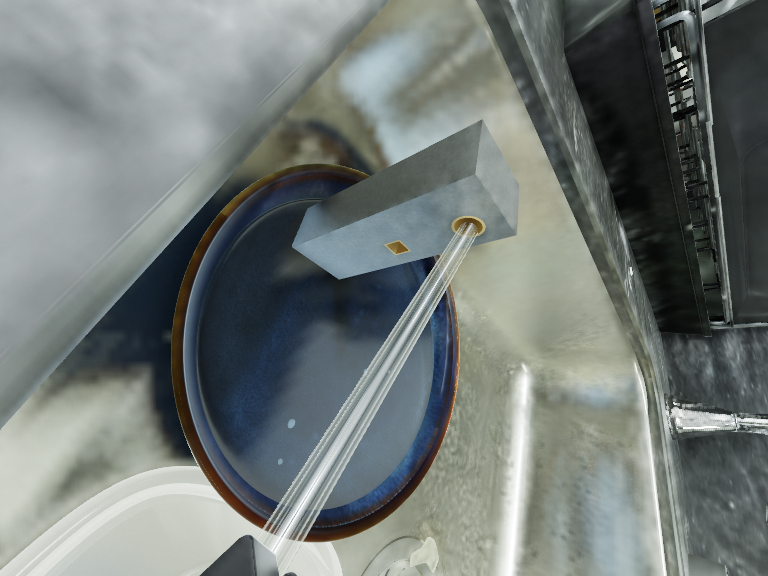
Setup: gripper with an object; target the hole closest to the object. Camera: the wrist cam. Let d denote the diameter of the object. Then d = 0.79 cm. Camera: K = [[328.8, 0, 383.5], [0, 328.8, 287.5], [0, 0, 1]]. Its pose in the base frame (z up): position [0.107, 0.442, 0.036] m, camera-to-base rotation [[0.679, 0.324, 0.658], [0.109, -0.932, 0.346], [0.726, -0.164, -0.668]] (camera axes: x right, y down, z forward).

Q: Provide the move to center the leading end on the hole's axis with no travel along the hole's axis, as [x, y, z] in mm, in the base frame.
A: [-0.1, 0.0, -0.4]
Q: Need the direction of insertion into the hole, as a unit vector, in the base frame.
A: [0.16, 0.99, 0.00]
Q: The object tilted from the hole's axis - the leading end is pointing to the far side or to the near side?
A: Far side
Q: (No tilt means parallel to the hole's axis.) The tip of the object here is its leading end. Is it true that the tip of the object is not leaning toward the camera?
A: Yes
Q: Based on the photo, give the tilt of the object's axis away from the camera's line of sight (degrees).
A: 34
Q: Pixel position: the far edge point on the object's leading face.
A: [466, 238]
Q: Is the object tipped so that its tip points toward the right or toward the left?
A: Its tip points toward the right.
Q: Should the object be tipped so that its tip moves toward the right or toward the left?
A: Its tip should move toward the left.
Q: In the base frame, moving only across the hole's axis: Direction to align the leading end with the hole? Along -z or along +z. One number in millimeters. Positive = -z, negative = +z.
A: 0.4
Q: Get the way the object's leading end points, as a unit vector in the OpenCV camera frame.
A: [0.47, -0.61, 0.64]
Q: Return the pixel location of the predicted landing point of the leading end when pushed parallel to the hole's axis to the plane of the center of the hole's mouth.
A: [469, 226]
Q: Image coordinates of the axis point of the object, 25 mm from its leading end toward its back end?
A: [448, 263]
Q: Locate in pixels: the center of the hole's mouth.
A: [468, 227]
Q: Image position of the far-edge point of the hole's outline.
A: [467, 235]
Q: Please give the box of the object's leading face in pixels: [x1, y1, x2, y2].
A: [459, 222, 478, 238]
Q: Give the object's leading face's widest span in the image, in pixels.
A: 19
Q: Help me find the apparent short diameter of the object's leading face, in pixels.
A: 16
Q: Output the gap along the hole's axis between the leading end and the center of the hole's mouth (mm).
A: 1.9
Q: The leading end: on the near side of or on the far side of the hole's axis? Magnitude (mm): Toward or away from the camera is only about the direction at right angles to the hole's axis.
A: 0.2 mm to the near side
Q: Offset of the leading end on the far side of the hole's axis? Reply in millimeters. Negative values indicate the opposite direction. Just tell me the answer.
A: -0.2
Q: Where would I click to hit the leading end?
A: [468, 230]
